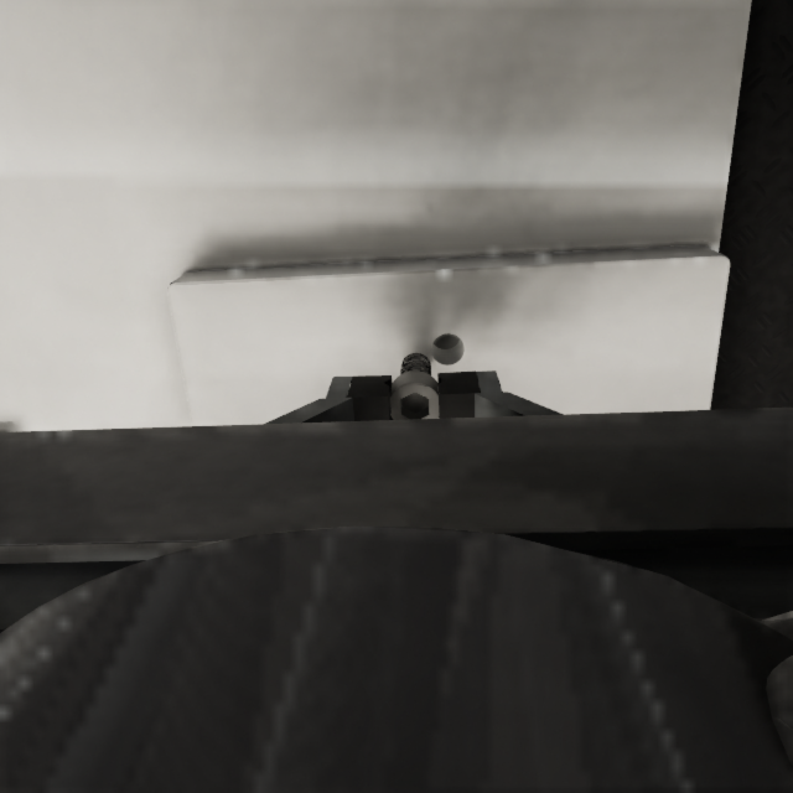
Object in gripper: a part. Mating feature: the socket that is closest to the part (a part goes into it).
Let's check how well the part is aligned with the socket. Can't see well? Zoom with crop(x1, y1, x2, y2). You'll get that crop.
crop(330, 300, 510, 480)
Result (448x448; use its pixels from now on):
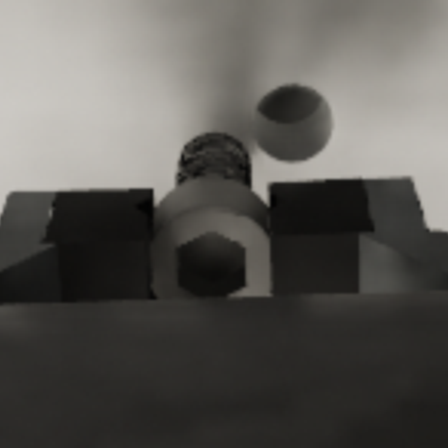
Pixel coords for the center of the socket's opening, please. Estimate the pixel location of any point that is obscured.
(293, 123)
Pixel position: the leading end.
(214, 165)
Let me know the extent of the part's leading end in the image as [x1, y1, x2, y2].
[176, 130, 251, 200]
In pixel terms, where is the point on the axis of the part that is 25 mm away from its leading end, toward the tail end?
(211, 254)
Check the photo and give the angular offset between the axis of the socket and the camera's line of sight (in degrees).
19°
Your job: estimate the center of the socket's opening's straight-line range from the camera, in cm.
18.6 cm
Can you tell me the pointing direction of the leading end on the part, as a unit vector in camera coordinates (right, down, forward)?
[0.04, -0.39, 0.92]
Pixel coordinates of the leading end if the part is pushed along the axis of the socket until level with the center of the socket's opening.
(213, 159)
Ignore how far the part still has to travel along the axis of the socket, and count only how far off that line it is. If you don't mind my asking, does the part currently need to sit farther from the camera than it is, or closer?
closer
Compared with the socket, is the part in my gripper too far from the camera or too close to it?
It's too far from the camera.
